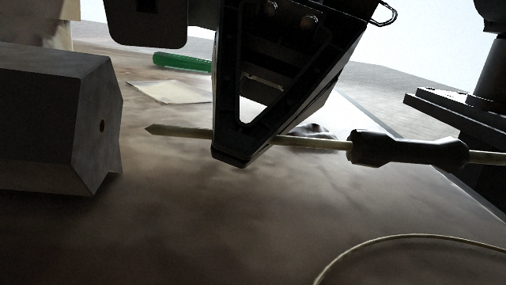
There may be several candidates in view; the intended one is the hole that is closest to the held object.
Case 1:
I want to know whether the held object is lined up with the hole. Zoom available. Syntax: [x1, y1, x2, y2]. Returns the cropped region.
[50, 80, 220, 250]
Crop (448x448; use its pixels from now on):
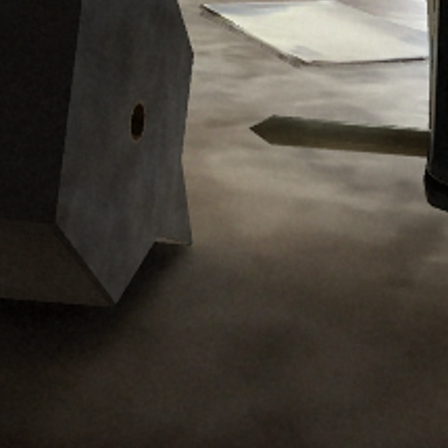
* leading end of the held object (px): [248, 128]
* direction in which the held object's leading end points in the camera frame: [-0.98, -0.08, -0.20]
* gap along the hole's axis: 12.6 mm
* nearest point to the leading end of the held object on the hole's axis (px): [240, 133]
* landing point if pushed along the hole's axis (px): [149, 117]
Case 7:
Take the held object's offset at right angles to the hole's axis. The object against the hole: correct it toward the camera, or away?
toward the camera
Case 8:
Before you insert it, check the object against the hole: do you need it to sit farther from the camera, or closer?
Closer
